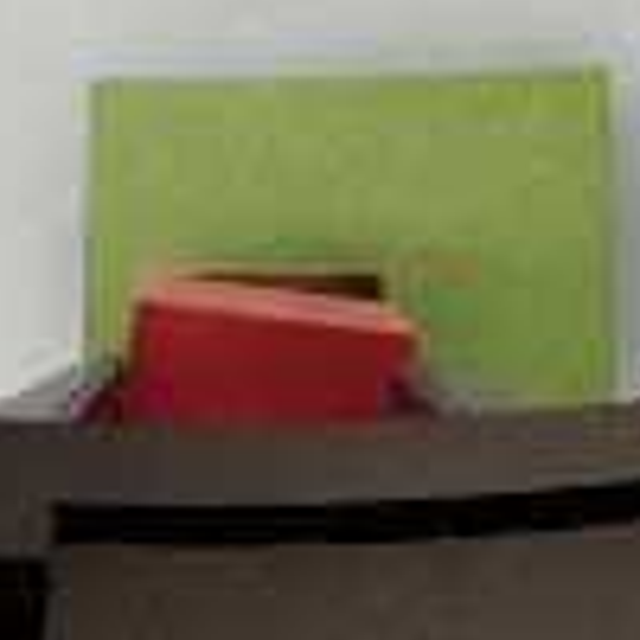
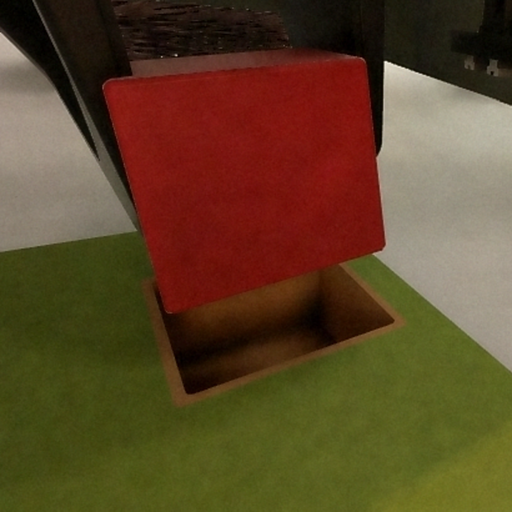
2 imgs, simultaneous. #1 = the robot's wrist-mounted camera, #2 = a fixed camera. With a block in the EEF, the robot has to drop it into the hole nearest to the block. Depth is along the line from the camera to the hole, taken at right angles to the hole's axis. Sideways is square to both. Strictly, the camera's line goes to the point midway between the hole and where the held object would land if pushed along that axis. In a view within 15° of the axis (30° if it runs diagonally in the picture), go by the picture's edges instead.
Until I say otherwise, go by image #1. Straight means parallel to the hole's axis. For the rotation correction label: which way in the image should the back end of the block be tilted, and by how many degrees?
Left, 8°

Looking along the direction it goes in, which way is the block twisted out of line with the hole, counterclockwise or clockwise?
It's twisted 8° clockwise out of line.

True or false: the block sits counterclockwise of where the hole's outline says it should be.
False.

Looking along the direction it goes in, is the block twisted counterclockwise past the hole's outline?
No.

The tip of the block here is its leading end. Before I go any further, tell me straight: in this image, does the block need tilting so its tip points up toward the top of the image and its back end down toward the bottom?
No

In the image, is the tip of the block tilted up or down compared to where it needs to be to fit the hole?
up

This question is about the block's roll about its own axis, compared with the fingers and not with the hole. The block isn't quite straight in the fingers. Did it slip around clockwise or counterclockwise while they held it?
It slipped around clockwise, 8 degrees.
